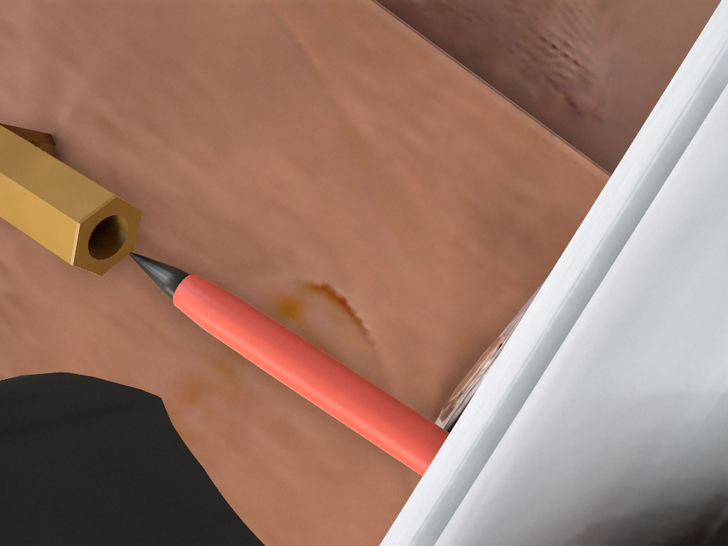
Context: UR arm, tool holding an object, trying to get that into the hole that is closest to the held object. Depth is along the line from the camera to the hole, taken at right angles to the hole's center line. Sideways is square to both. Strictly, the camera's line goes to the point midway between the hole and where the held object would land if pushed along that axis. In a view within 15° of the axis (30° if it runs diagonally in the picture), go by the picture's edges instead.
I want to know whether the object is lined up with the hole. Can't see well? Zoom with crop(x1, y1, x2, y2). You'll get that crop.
crop(50, 110, 280, 340)
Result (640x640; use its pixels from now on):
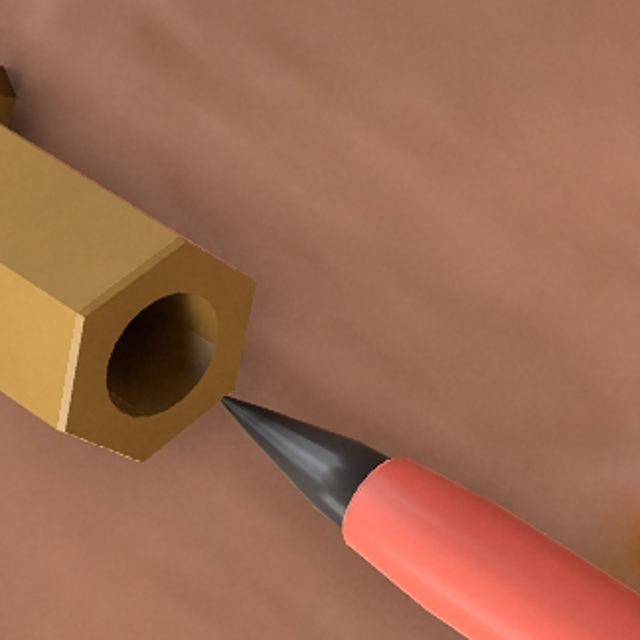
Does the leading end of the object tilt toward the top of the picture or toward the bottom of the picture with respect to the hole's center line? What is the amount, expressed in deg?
0°
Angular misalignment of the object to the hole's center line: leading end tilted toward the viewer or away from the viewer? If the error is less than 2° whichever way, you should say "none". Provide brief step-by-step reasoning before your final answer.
Leading end at (223,399)
30 mm back along its center line: (560,621)
If it were straight, that would be at (537,603)
The difference has a component of 36.1 px away from the viewer
At about 6.6 px/mm, that's 36.1 / 6.6 = 5.5 mm
Its rear end leans asin(5.5 / 30) = 11° that way, so its leading end points toward the viewer
So: toward
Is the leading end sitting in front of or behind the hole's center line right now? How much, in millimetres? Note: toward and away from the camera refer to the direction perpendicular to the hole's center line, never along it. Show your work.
Leading end at (223,399), hole at (163,355)
Gap along the axis ≈ 2.7 mm
Pushed straight in, it lands at (197,381)
Its miss has a component of 43.0 px away from the viewer
Scale that way ≈ 9.08 px/mm
Offset = 43.0 / 9.08 = 4.7 mm
So: 4.7 mm behind
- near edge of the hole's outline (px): (123,329)
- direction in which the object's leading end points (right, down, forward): [-0.84, -0.52, 0.19]
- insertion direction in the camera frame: [-0.81, -0.46, 0.36]
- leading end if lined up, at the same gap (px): (190,372)
